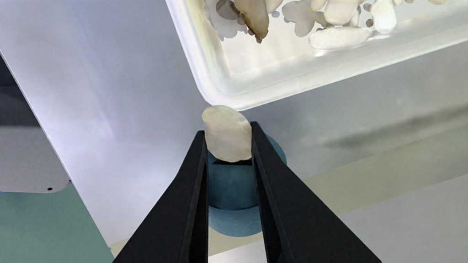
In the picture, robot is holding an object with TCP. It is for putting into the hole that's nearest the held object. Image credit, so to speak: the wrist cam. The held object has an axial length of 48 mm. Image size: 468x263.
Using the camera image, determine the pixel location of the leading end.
(235, 160)

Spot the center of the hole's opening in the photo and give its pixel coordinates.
(235, 162)

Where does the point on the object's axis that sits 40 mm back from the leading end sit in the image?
(221, 116)

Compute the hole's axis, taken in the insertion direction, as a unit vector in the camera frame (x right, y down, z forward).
[0.10, 0.70, 0.70]

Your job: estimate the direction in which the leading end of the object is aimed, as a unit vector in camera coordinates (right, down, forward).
[0.15, 0.58, 0.80]

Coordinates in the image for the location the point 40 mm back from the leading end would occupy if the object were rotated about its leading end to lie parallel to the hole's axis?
(226, 106)

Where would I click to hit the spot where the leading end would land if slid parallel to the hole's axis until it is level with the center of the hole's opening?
(235, 162)

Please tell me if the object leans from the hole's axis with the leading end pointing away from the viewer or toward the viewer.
Away

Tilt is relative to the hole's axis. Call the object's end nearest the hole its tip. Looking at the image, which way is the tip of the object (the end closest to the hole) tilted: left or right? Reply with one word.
right

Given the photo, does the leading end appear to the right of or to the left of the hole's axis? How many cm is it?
0.00 cm
